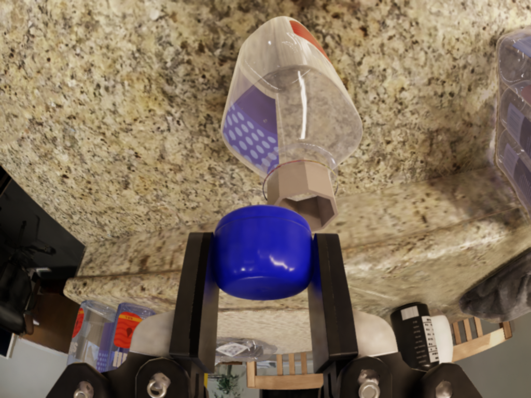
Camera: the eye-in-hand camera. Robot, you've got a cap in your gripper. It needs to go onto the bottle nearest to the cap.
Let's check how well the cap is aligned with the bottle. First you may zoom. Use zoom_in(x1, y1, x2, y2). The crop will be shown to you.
zoom_in(100, 90, 380, 370)
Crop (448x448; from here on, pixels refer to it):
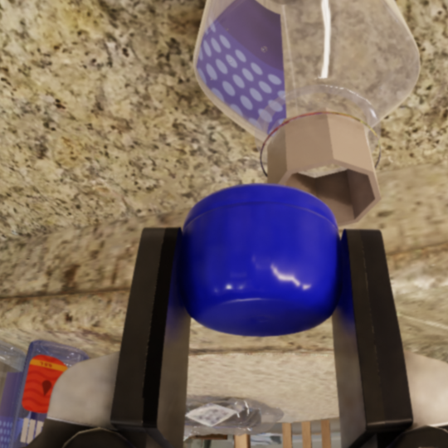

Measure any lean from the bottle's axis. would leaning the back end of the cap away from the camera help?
no

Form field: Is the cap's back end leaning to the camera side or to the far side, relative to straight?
The back end leans 4° to the far side.

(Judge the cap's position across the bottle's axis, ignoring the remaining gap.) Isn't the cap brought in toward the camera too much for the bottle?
Yes

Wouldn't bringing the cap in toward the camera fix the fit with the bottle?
No

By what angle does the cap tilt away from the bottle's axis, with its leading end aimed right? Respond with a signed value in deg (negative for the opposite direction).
0

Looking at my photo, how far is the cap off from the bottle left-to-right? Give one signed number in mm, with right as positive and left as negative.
-14.5 mm

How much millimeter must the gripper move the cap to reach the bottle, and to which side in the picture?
14.5 mm to the right
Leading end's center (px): (260, 224)
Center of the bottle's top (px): (325, 198)
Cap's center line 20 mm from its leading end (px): (260, 317)
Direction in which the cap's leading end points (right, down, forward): [-0.01, -0.80, 0.60]
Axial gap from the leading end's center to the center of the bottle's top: 10.4 mm
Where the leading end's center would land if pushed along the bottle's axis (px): (260, 185)
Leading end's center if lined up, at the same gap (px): (329, 236)
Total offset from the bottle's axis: 15.6 mm
